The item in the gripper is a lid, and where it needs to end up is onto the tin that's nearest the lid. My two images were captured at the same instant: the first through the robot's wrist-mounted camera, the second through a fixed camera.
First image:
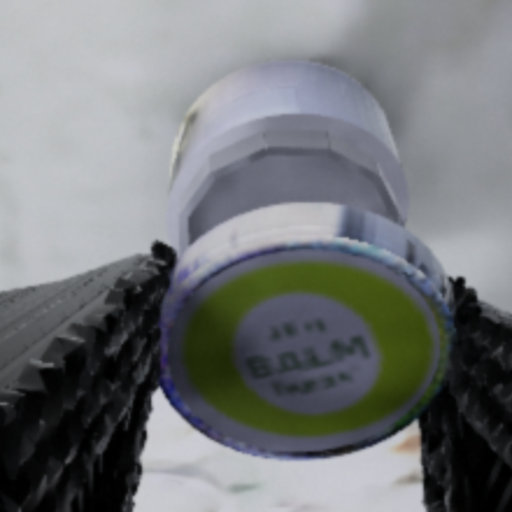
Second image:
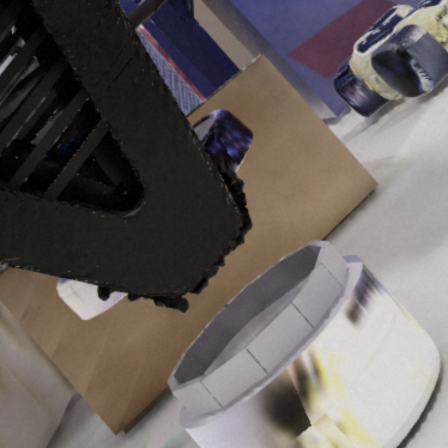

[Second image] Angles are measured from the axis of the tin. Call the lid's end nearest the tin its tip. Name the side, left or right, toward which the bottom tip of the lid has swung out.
right

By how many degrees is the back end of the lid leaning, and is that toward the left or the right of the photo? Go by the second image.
6°, toward the left.

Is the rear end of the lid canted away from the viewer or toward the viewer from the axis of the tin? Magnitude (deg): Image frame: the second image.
toward, 6°

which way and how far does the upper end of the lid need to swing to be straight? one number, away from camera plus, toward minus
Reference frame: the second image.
+6°
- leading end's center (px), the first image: [304, 330]
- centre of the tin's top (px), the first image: [290, 240]
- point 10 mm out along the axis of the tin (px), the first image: [294, 284]
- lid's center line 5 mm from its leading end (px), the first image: [303, 354]
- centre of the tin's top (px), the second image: [246, 311]
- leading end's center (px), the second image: [168, 222]
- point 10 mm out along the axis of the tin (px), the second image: [206, 265]
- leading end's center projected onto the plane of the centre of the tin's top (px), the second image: [245, 311]
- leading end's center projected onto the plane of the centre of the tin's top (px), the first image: [294, 239]
